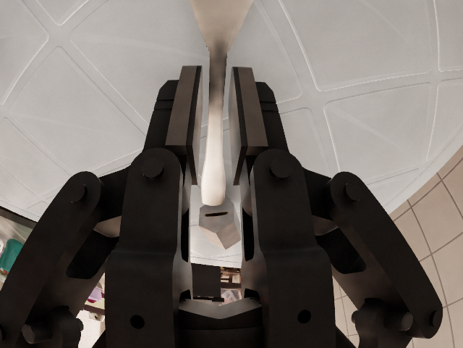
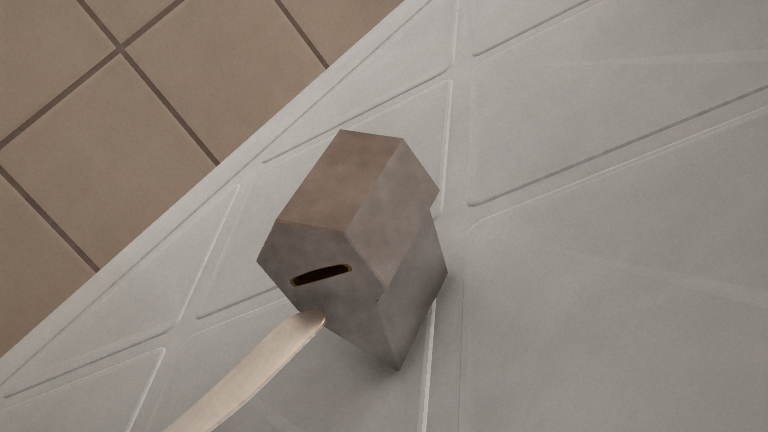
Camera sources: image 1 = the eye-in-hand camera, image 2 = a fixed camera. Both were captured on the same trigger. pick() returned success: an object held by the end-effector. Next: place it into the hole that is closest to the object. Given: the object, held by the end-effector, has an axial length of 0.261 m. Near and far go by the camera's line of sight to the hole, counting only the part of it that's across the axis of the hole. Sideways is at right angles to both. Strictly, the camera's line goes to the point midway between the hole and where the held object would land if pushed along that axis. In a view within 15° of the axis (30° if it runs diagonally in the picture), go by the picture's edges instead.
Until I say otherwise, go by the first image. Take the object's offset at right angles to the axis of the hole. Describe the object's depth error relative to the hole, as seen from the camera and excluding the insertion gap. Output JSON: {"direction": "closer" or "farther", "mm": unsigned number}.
{"direction": "farther", "mm": 4.0}

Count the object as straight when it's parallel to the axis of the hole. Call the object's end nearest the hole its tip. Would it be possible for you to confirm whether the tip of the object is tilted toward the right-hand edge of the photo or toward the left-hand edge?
It is tilted toward the left-hand edge.

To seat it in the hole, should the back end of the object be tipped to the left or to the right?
left

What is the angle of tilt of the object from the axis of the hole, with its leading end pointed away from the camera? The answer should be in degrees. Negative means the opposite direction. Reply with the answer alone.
14
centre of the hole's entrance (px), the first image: (216,214)
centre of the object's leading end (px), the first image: (213,205)
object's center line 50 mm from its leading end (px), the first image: (212,168)
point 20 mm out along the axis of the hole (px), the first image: (209,200)
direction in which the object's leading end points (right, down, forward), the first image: [-0.07, 0.55, 0.84]
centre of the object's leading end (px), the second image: (317,310)
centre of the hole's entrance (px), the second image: (319,274)
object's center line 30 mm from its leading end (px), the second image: (220,399)
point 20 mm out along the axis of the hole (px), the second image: (279,338)
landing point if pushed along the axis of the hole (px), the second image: (331,286)
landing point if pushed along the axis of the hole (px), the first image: (215,210)
